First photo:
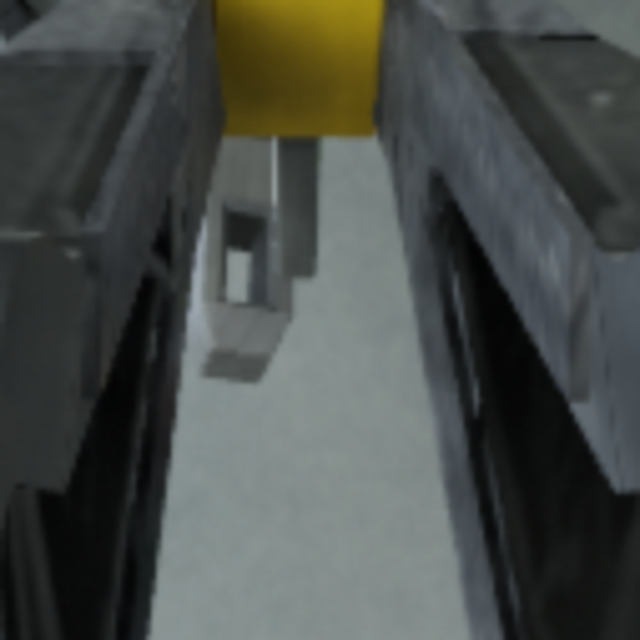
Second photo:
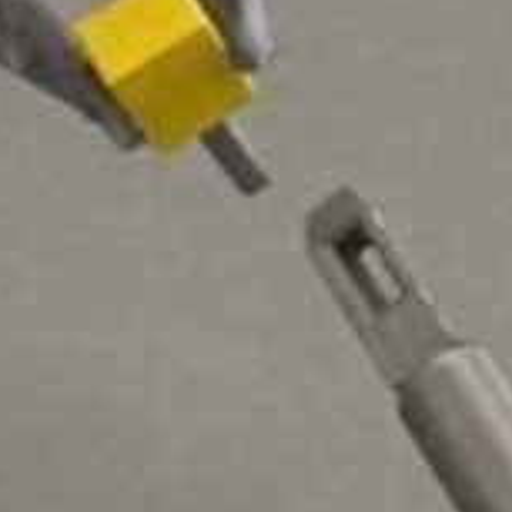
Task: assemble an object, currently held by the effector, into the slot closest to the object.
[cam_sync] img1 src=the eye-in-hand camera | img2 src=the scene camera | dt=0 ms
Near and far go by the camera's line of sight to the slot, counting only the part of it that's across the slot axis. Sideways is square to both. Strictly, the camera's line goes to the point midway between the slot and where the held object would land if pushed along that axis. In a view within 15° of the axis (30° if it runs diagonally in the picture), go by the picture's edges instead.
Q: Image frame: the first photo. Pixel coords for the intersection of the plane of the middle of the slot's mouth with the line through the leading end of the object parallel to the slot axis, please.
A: (249, 344)

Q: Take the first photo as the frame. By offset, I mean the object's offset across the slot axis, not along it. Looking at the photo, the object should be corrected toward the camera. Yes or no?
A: No

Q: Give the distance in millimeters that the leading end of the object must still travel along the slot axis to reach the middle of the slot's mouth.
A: 16.1 mm

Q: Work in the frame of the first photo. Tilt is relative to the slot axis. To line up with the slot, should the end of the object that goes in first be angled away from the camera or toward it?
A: toward

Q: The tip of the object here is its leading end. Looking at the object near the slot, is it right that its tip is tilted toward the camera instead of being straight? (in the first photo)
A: No

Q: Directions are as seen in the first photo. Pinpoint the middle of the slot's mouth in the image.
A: (249, 253)

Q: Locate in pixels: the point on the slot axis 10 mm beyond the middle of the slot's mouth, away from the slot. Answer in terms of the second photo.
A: (322, 255)

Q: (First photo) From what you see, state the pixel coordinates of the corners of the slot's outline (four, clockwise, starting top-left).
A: (228, 203), (273, 210), (271, 304), (224, 297)

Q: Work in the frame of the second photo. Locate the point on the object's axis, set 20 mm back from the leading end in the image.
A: (206, 116)

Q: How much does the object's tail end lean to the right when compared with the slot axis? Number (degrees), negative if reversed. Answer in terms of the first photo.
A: -14

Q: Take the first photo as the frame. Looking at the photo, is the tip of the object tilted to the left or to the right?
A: To the right.

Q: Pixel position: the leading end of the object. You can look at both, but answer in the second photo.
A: (251, 177)

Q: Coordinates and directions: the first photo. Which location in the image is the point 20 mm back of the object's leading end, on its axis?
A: (297, 135)

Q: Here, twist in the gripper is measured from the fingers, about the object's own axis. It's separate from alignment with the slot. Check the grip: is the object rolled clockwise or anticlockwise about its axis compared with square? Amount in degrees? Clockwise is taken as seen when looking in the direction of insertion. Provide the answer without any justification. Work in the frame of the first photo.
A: Clockwise, 1°

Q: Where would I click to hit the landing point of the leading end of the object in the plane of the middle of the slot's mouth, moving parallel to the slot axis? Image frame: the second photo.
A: (318, 200)

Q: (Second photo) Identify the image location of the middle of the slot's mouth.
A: (362, 268)

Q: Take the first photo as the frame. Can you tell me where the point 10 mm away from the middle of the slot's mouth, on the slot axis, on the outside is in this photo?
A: (276, 200)

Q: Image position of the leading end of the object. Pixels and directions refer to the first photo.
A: (296, 260)
